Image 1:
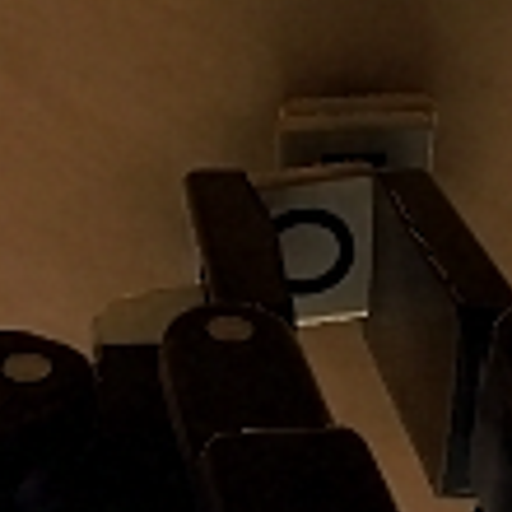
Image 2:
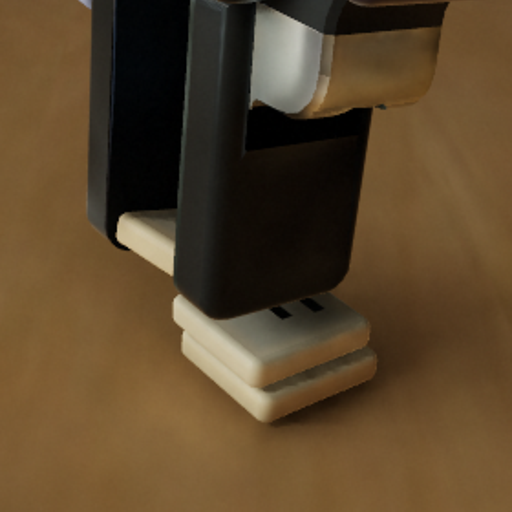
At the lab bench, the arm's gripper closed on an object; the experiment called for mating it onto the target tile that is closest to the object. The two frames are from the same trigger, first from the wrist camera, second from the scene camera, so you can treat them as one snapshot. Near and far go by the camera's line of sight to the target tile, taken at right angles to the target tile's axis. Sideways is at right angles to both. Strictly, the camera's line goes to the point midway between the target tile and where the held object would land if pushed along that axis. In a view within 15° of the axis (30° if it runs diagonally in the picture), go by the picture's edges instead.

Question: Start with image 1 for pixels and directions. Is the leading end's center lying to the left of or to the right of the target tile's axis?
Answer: Left
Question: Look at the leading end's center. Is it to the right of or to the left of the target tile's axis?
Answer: Left
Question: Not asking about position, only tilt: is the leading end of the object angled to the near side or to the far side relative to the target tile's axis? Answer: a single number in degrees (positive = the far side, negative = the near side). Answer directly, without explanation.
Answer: 9
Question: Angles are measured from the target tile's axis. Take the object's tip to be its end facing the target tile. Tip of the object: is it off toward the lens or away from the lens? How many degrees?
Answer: Away from the lens, 9°
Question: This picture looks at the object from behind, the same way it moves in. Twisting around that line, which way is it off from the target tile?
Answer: Counterclockwise.
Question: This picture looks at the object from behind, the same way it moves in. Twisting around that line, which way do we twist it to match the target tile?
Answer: Clockwise.
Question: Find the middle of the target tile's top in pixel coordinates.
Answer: (353, 194)
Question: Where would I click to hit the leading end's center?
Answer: (298, 241)
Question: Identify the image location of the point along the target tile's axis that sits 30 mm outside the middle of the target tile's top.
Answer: (424, 325)
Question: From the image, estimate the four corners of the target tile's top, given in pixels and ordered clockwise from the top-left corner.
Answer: (279, 127), (437, 120), (424, 258), (273, 265)
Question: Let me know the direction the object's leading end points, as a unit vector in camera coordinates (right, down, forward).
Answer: [0.02, -0.26, 0.97]
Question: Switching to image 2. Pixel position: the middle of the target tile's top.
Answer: (272, 307)
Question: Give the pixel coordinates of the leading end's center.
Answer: (216, 259)
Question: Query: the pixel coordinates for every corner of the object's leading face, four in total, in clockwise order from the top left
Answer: (110, 240), (224, 222), (318, 278), (207, 303)
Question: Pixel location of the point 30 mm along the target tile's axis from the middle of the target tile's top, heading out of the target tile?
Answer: (289, 87)
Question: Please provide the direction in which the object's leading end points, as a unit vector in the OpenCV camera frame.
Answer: [-0.24, 0.90, 0.36]
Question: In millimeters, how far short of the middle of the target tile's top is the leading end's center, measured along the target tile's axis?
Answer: 4.3 mm
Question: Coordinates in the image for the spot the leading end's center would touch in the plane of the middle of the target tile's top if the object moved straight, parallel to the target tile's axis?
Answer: (214, 288)
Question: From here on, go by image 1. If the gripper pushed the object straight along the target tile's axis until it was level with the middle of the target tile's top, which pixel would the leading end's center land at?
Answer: (290, 224)
